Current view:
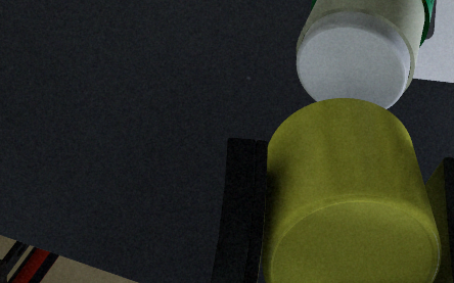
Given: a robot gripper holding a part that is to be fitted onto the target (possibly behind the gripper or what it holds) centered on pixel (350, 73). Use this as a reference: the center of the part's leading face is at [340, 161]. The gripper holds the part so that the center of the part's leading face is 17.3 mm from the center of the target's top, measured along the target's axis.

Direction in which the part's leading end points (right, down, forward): [-0.10, -0.43, 0.90]
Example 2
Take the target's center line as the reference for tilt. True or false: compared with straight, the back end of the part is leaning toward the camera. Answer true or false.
true
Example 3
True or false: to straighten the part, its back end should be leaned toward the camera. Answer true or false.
false
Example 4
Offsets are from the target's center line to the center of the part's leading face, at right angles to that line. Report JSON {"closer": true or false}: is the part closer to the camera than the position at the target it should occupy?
{"closer": false}
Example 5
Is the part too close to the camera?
No.
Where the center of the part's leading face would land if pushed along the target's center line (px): [356, 109]
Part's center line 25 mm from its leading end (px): [351, 249]
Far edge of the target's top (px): [337, 114]
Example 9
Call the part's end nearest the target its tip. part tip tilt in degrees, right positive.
-14
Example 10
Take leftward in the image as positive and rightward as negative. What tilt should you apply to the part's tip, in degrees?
-14°
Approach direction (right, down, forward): [0.19, -0.53, 0.83]
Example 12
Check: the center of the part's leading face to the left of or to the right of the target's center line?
Right
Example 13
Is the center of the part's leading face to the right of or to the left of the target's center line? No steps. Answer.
Right
